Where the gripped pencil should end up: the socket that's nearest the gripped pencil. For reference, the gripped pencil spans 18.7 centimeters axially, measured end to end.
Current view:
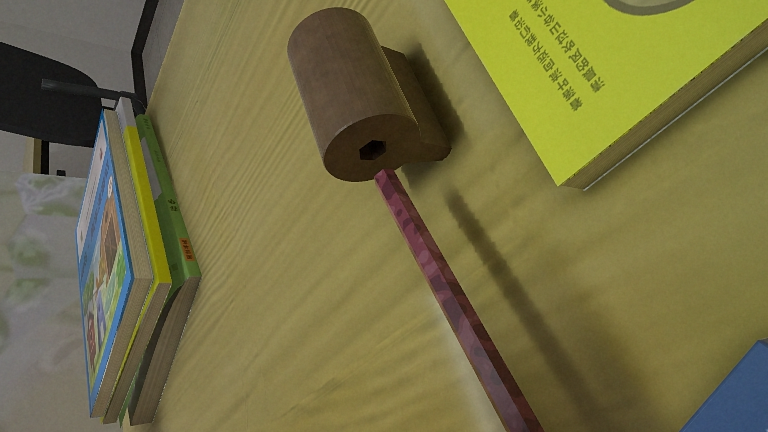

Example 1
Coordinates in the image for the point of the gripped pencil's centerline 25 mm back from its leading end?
[418, 239]
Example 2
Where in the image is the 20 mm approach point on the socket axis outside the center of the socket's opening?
[394, 203]
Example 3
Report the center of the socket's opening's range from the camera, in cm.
15.4 cm
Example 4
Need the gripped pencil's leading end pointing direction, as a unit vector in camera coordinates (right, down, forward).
[-0.37, -0.71, 0.59]
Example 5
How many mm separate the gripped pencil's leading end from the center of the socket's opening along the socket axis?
8.8 mm
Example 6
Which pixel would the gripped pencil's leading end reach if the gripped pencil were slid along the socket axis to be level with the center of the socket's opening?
[375, 154]
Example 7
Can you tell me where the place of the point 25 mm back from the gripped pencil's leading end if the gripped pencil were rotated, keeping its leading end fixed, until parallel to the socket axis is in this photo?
[412, 248]
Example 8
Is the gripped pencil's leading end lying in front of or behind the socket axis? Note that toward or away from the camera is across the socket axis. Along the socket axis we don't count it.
behind
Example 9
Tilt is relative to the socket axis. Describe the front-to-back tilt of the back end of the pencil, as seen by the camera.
Leaning toward the camera
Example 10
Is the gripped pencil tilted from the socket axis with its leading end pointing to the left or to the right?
left
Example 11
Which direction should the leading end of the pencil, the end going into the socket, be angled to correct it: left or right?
right
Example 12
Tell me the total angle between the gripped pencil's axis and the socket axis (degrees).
9
